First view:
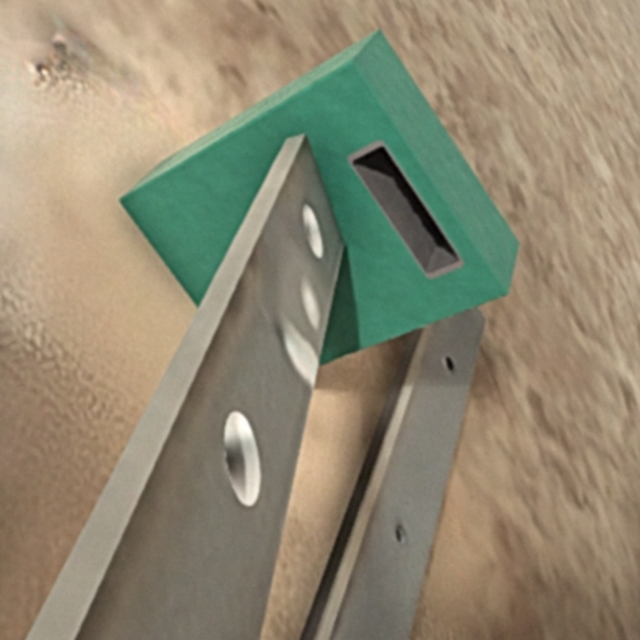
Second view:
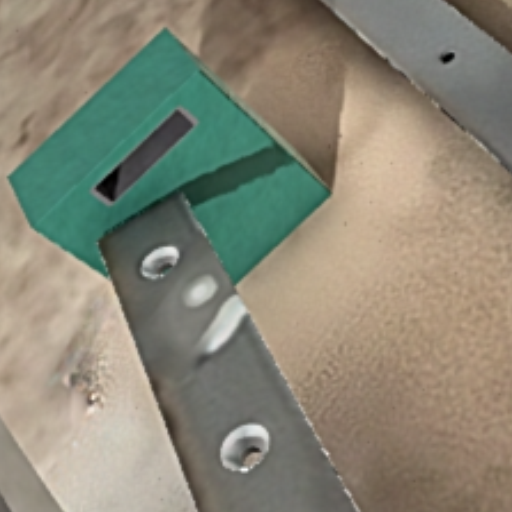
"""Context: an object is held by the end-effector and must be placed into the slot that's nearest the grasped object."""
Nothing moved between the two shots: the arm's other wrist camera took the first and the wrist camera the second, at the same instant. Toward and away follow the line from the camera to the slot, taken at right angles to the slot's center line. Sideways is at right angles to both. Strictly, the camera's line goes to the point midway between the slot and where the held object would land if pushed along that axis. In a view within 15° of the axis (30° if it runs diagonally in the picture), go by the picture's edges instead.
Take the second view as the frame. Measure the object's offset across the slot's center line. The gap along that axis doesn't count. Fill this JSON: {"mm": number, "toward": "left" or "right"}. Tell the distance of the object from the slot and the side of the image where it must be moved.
{"mm": 8.7, "toward": "right"}
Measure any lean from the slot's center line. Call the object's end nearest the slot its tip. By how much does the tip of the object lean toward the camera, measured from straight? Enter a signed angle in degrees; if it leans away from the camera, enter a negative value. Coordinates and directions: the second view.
-13°
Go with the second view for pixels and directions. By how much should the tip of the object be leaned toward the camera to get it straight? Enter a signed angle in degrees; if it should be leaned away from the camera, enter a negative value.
13°
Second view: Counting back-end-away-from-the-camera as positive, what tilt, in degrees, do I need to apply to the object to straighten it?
13 degrees
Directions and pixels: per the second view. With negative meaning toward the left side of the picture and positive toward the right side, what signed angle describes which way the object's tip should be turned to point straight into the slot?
-3°
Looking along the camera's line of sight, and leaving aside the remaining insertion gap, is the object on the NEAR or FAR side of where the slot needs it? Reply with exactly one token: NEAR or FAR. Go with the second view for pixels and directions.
FAR
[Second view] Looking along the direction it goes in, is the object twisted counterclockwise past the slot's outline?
No.
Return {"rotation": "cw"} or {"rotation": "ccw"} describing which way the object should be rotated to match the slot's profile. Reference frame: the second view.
{"rotation": "ccw"}
